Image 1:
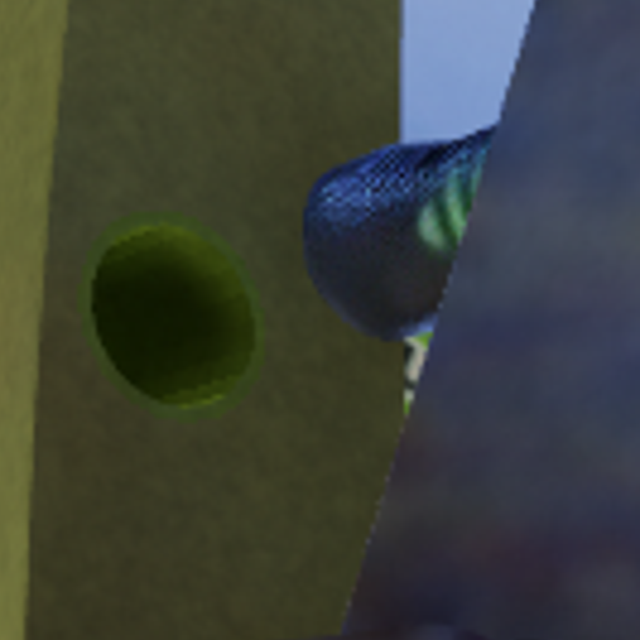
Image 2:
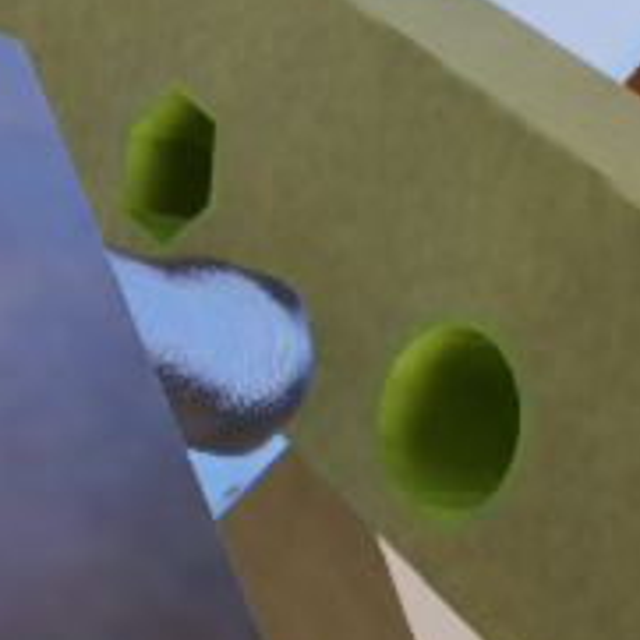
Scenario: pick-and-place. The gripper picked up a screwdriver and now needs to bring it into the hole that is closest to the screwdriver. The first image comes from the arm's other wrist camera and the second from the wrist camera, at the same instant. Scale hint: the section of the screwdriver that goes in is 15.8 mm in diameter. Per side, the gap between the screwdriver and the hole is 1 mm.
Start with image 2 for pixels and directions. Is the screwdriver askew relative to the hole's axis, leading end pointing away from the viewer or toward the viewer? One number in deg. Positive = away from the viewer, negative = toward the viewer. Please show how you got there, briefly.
Leading end at (267, 372)
10 mm back along its center line: (179, 347)
If it were straight, that would be at (177, 364)
The difference has a component of 0.7 px toward the viewer
At about 7.63 px/mm, that's 0.7 / 7.63 = 0.1 mm
Its tail end leans asin(0.1 / 10) = 1° that way, so its leading end points away from the viewer
Answer: 1
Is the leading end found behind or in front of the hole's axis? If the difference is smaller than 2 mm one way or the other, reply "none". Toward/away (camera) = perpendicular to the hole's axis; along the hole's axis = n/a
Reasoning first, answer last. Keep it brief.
Image 2: leading end at (267, 372), hole at (447, 419)
Image 1: leading end at (349, 260), hole at (174, 315)
Let g be the gap along the axis, d the offset away from image 2's camera, and s the offset downward in image 2
s ≈ -2.9 mm
In image 2 it looks 15.5 mm out along the axis: 0.68 g + 0.73 d + 0.01 s = 15.5
In image 1 it looks 0.6 mm across the axis (down is positive): -1.0 d + 0.01 s = 0.6
Solving: g = 23.5 mm, d = -0.6 mm
Answer: none
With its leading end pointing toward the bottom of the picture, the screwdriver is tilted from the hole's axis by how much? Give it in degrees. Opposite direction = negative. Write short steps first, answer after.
Leading end at (267, 372)
10 mm back along its center line: (179, 347)
If it were straight, that would be at (177, 364)
The difference has a component of 16.6 px toward the top of the picture
At about 12.16 px/mm, that's 16.6 / 12.16 = 1.4 mm
Its tail end leans asin(1.4 / 10) = 8° that way, so its leading end points toward the bottom of the picture
Answer: 8
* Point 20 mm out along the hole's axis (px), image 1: (299, 270)
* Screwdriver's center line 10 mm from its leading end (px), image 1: (433, 229)
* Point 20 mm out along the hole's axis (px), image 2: (288, 407)
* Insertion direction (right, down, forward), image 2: [0.76, 0.09, 0.64]
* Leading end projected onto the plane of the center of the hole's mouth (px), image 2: (454, 389)
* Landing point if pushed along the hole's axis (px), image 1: (200, 313)
